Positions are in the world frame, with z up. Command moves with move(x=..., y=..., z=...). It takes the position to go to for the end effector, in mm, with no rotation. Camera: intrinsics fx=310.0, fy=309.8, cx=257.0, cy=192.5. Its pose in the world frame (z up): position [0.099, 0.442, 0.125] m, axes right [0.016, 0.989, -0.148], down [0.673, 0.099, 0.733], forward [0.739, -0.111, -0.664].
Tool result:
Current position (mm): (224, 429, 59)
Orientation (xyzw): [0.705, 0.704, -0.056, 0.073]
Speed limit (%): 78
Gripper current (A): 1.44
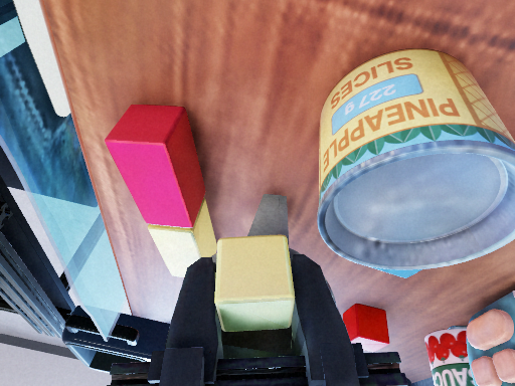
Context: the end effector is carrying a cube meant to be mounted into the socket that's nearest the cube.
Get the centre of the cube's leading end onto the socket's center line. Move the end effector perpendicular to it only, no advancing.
move(x=224, y=430, z=63)
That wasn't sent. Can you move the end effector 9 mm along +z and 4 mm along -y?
move(x=224, y=425, z=68)
